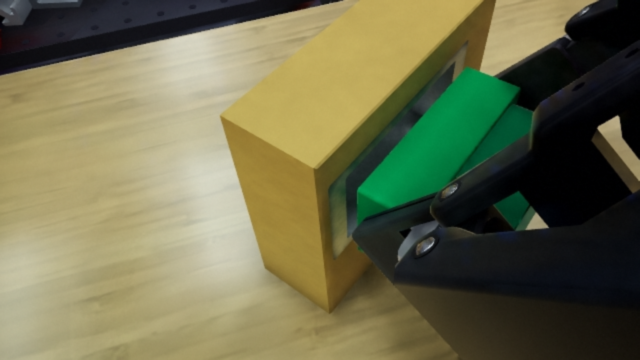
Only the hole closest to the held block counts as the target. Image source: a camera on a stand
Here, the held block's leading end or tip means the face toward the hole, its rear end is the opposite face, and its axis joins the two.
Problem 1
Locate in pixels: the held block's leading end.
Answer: (413, 156)
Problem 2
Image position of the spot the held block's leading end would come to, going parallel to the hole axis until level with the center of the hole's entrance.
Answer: (396, 147)
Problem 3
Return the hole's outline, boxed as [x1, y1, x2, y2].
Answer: [345, 59, 456, 238]
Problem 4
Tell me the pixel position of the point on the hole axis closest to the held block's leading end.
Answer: (419, 156)
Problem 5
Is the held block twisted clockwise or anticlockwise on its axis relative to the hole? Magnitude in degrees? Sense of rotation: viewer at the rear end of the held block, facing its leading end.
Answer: 0°
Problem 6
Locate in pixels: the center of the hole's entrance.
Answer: (402, 148)
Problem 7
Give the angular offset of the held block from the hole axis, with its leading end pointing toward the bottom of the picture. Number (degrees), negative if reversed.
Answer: 1
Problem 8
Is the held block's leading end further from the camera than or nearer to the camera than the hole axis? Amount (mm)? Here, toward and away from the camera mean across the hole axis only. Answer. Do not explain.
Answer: Nearer, 6.0 mm
